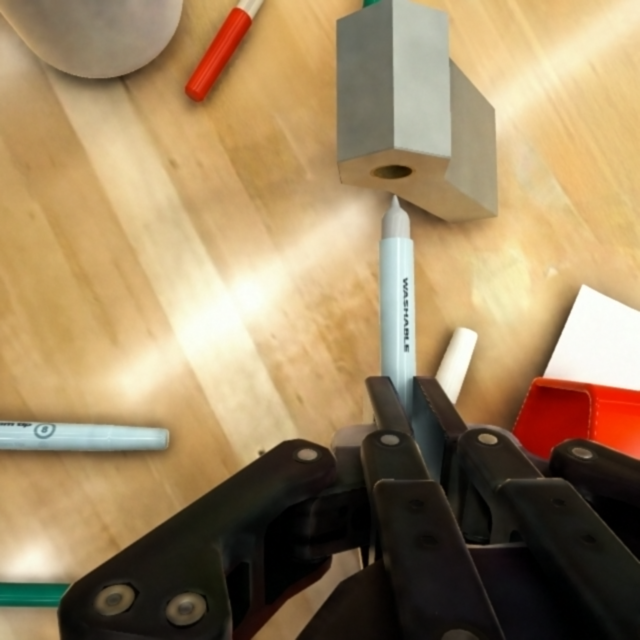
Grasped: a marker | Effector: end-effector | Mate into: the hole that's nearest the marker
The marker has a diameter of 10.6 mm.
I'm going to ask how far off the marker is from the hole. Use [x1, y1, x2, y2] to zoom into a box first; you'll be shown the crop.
[270, 100, 490, 320]
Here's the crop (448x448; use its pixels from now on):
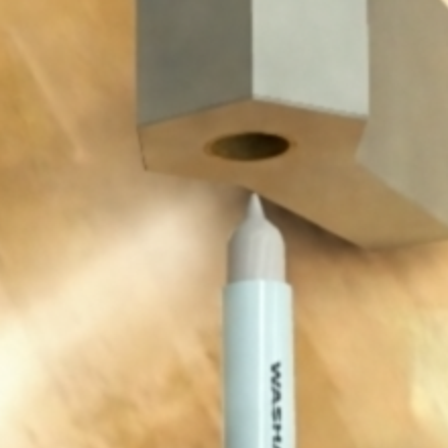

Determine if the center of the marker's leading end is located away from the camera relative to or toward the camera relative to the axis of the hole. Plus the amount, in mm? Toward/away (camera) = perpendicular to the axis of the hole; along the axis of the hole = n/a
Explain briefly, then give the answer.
Leading end at (253, 194), hole at (249, 147)
Gap along the axis ≈ 8.8 mm
Pushed straight in, it lands at (253, 137)
Its miss has a component of 9.4 px toward the camera
Scale that way ≈ 2.3 px/mm
Offset = 9.4 / 2.3 = 4.1 mm
=> 4.1 mm toward

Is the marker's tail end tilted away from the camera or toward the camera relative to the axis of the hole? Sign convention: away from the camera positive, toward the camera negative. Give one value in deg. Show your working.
If it were straight, the marker would be seen about 72° from end-on
It's seen about 70° from end-on
Its tail end leans 72 - 70 = 2° toward the camera, so its leading end points away from the camera
=> -2

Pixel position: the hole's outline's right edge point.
(290, 145)

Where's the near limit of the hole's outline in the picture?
(249, 133)

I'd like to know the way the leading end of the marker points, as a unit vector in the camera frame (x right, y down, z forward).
[0.00, -0.99, 0.13]
